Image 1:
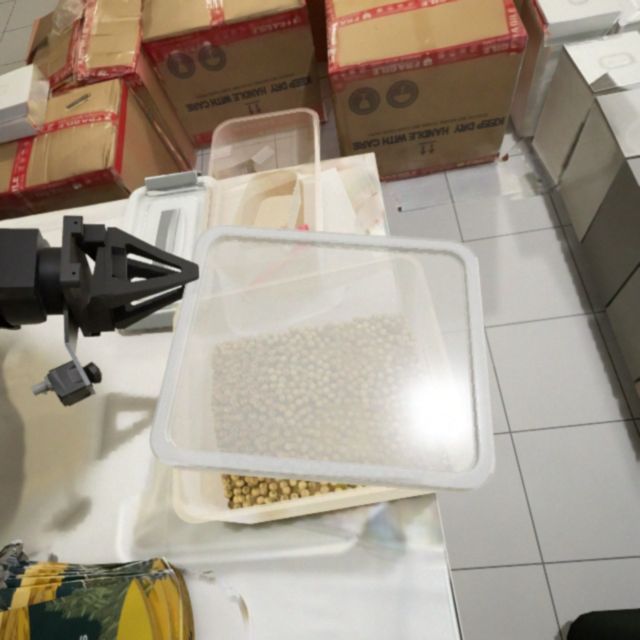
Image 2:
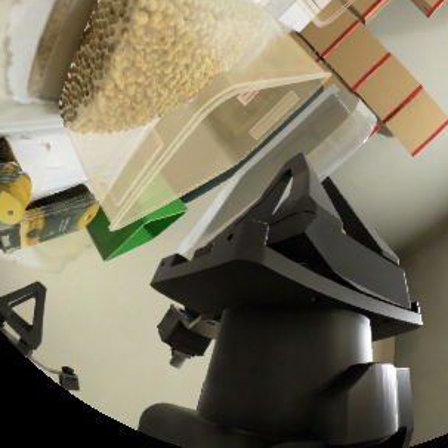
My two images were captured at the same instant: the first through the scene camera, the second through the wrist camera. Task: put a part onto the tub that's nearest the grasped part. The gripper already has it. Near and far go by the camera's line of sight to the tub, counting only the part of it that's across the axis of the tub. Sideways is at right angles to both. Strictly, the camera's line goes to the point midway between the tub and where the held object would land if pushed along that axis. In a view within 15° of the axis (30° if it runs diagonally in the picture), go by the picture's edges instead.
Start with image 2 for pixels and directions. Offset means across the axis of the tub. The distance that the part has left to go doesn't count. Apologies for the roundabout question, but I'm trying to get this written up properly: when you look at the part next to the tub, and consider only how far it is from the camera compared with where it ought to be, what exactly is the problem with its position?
It's too far from the camera
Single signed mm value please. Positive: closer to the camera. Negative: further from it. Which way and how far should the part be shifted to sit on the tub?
17.7
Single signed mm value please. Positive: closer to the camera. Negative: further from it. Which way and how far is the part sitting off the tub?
-17.7
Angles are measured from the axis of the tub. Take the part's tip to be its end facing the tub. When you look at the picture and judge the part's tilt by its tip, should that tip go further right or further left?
The tip should go further right.
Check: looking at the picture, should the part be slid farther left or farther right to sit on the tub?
Farther left
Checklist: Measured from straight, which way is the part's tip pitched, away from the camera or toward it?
The tip is pitched 9° toward the camera.
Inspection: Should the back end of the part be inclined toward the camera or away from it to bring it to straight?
The back end should be inclined 9° toward the camera.
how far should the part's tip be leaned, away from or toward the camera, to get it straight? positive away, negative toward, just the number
+9°
